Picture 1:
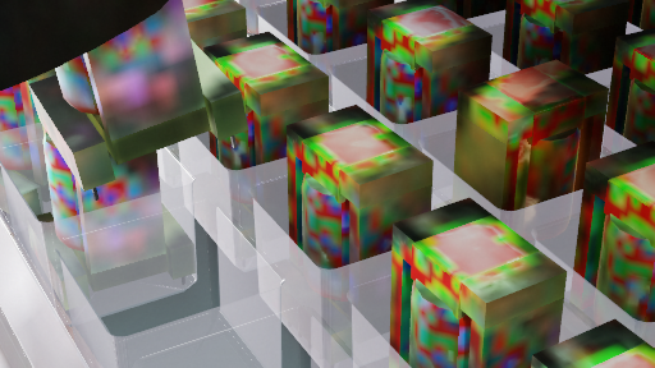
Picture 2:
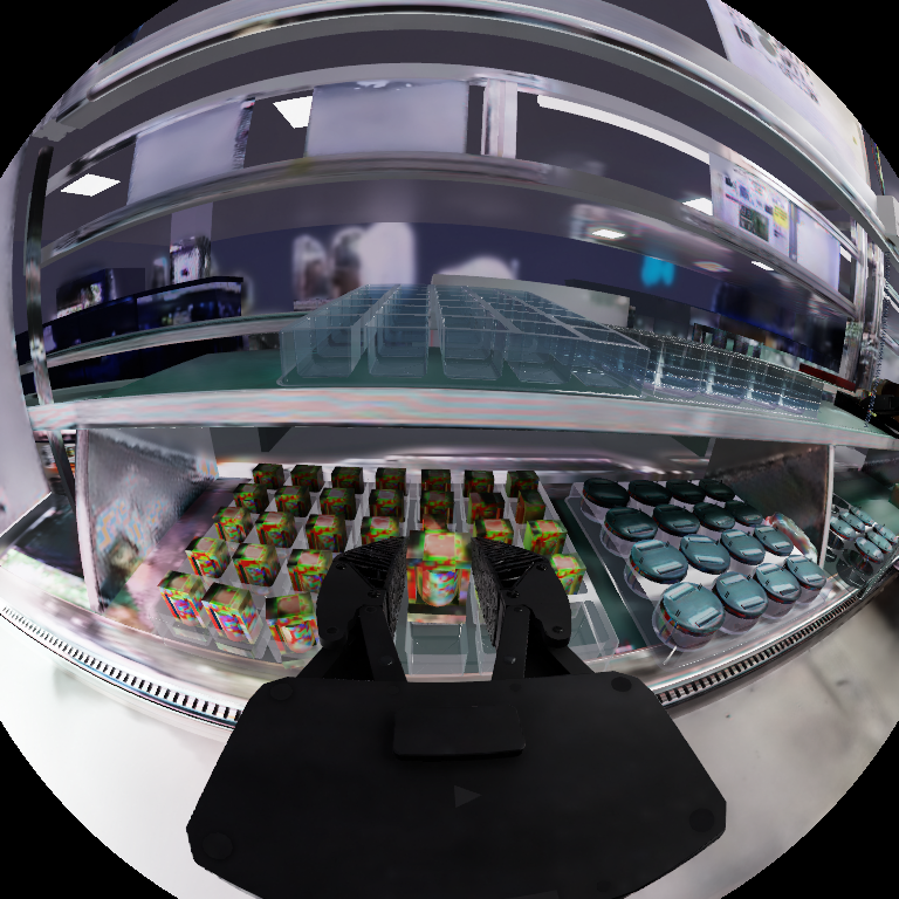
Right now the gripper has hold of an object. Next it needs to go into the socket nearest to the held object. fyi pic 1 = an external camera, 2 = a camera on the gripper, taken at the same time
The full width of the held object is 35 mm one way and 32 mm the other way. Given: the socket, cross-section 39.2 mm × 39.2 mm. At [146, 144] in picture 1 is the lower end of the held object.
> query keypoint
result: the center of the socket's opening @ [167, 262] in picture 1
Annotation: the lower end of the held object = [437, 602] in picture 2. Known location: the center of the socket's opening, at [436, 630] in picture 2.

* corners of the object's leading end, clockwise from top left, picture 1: [58, 142], [192, 94], [237, 146], [95, 201]
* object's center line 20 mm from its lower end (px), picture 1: [125, 62]
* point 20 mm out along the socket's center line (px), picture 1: [160, 185]
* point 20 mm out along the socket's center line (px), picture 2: [437, 611]
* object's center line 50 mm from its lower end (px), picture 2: [439, 547]
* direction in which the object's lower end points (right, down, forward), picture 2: [-0.05, 0.85, 0.52]
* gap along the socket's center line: 30 mm
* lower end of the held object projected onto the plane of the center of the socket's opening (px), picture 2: [436, 632]
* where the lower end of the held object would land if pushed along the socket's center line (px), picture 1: [157, 263]
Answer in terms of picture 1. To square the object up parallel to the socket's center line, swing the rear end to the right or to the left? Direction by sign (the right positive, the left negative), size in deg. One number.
8
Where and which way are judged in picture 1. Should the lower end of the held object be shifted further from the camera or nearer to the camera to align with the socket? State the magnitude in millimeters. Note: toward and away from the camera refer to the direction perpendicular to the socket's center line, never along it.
0 mm
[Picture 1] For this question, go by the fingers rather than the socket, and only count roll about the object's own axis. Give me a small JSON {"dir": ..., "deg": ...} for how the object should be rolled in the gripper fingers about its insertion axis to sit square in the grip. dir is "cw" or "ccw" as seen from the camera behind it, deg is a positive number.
{"dir": "ccw", "deg": 2}
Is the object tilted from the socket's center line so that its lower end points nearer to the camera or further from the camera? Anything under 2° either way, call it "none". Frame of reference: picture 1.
further
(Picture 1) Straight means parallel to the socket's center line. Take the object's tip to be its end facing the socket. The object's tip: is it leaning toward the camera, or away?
away
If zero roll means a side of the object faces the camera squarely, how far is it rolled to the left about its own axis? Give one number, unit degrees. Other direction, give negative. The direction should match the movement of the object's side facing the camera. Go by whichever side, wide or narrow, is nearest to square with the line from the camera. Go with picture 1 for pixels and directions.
-12
